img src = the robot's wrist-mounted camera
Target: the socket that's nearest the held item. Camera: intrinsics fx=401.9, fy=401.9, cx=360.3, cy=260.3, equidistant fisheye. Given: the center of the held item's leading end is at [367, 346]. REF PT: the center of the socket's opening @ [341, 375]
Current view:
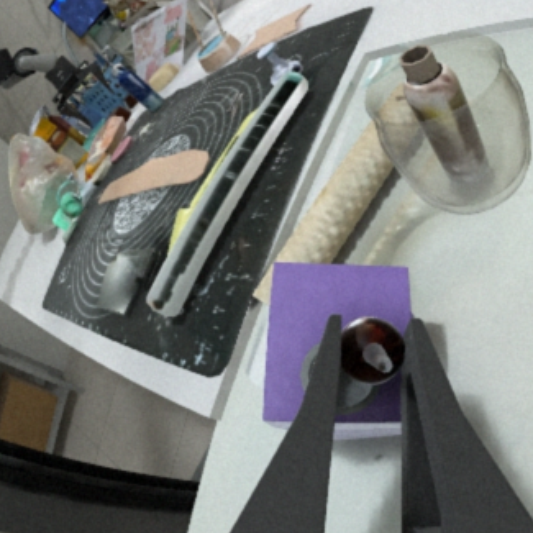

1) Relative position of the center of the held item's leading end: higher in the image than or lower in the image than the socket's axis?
higher
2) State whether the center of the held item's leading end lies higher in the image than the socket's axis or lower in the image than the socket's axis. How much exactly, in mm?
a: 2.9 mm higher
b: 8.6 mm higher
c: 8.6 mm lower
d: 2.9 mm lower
b
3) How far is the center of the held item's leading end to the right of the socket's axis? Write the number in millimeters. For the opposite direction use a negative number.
8.2
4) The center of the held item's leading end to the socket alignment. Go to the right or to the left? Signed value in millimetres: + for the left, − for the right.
8.2
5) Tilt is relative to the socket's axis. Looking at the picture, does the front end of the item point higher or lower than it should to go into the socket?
higher
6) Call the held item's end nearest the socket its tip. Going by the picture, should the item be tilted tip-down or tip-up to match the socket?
tip-down
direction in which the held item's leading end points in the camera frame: [-0.08, 0.11, 0.99]
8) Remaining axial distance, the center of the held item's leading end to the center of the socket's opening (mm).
Hard to tell from nearly end-on: roughly 3 to 18 mm. A side view would settle it.
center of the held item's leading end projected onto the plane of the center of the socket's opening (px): [365, 351]
